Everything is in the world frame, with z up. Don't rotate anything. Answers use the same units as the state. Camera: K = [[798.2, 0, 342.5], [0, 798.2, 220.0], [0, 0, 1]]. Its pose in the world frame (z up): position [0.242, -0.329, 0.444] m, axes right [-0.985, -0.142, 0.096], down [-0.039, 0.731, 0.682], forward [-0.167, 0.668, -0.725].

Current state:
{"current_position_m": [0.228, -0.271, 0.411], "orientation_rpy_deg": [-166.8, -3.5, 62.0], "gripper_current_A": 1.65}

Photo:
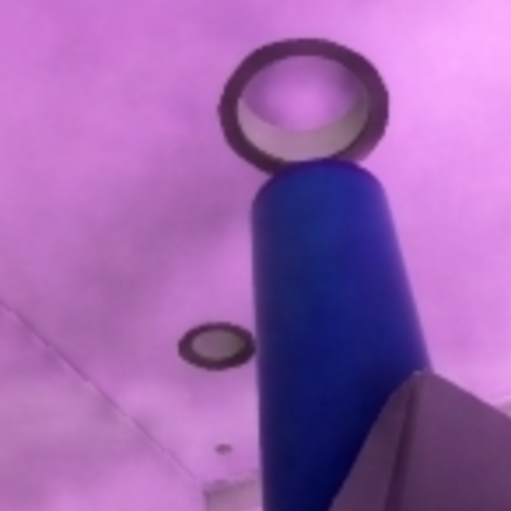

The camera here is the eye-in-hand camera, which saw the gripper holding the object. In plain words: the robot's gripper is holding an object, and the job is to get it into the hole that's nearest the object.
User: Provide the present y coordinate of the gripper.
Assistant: -0.271

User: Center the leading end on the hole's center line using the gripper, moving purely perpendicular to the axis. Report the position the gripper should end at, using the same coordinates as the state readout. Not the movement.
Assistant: [0.229, -0.273, 0.411]
